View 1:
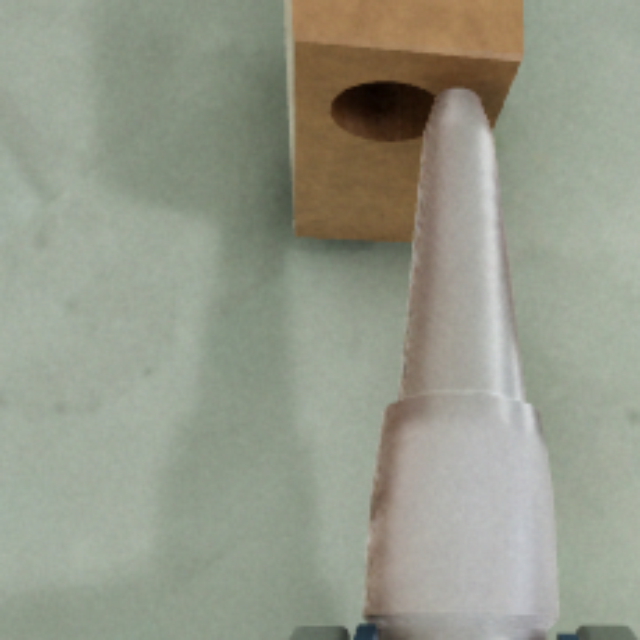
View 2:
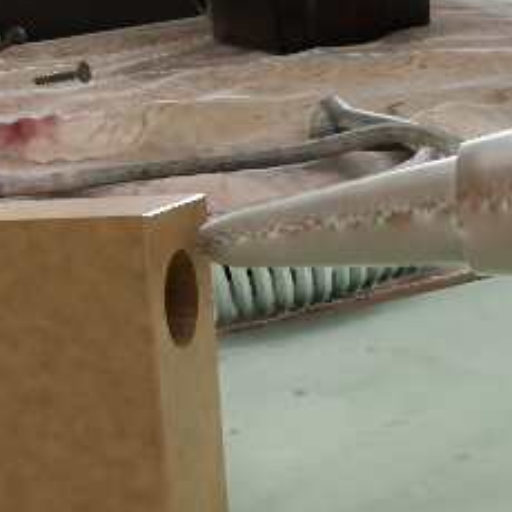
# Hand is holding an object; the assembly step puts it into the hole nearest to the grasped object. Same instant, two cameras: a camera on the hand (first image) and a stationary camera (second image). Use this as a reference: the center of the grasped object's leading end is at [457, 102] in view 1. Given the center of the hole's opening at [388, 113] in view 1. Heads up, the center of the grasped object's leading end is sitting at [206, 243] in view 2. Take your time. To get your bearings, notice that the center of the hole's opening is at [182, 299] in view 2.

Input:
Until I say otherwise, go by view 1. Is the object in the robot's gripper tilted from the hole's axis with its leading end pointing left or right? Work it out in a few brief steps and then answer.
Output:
Leading end at [457, 102]
50 mm back along its center line: [459, 548]
If it were straight, that would be at [471, 553]
The difference has a component of 12.7 px left
At about 8.82 px/mm, that's 12.7 / 8.82 = 1.4 mm
Its tail end leans asin(1.4 / 50) = 2° that way, so its leading end points right
=> right

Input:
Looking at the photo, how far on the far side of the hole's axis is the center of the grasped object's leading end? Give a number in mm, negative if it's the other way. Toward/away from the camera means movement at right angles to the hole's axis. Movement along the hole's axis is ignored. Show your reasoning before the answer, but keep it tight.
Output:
View 1: leading end at [457, 102], hole at [388, 113]
View 2: leading end at [206, 243], hole at [182, 299]
Let g be the gap along the axis, d the offset away from view 1's camera, and s the offset to the right in view 1
s ≈ 8.0 mm
In view 1 it looks -1.1 mm out along the axis: 0.88 g + 0.47 d - 0.02 s = -1.1
In view 2 it looks -7.2 mm across the axis (down is positive): 0.95 d - 0.32 s = -7.2
Solving: g = 1.5 mm, d = -4.9 mm
=> -4.9

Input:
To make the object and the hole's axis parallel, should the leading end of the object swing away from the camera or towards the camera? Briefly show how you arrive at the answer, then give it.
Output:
If it were straight, the object would be seen about 62° from end-on
It's seen about 56° from end-on
Its tail end leans 62 - 56 = 6° towards the camera, so its leading end points away from the camera
=> towards
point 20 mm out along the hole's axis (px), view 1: [394, 290]
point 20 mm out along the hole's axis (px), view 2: [335, 295]
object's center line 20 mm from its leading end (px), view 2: [352, 223]
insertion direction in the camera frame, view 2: [-0.96, 0.03, 0.27]
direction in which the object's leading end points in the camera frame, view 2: [-0.94, 0.12, 0.32]
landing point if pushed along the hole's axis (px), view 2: [195, 244]
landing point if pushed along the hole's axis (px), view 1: [457, 88]

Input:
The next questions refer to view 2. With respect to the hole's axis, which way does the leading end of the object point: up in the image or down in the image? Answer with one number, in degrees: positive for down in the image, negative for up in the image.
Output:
5

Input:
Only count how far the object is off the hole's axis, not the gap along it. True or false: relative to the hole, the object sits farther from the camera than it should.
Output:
True

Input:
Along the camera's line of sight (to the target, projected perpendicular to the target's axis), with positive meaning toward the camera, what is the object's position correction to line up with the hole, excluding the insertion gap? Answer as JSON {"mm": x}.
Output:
{"mm": 6.1}
